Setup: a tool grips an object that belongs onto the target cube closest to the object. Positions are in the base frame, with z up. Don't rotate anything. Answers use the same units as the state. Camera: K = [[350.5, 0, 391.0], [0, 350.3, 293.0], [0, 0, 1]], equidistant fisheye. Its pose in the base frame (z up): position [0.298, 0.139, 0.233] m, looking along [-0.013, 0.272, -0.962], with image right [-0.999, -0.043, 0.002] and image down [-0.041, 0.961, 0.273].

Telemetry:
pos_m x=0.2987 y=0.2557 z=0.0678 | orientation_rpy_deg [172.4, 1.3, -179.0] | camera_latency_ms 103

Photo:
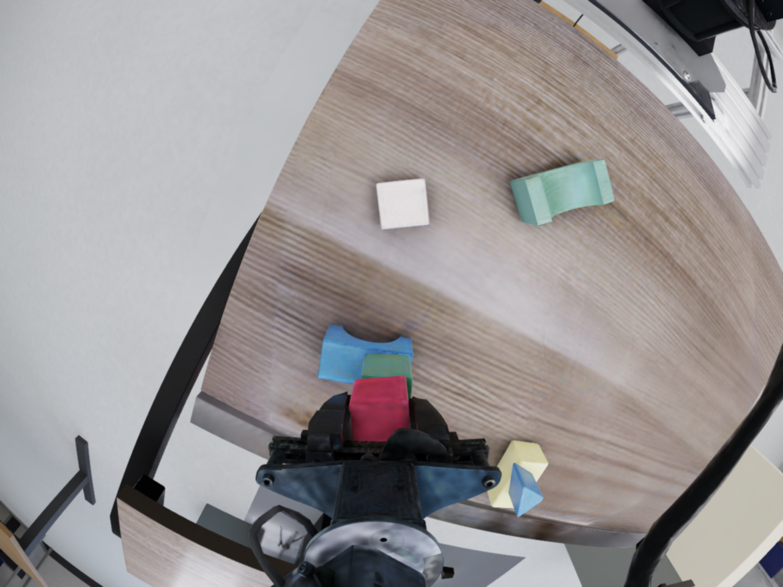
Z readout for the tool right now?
0.0678
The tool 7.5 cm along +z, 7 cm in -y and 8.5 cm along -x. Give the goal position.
x=0.2137 y=0.1857 z=0.1428
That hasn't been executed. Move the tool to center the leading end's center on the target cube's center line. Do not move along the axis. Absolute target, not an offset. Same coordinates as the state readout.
x=0.2962 y=0.2554 z=0.0678
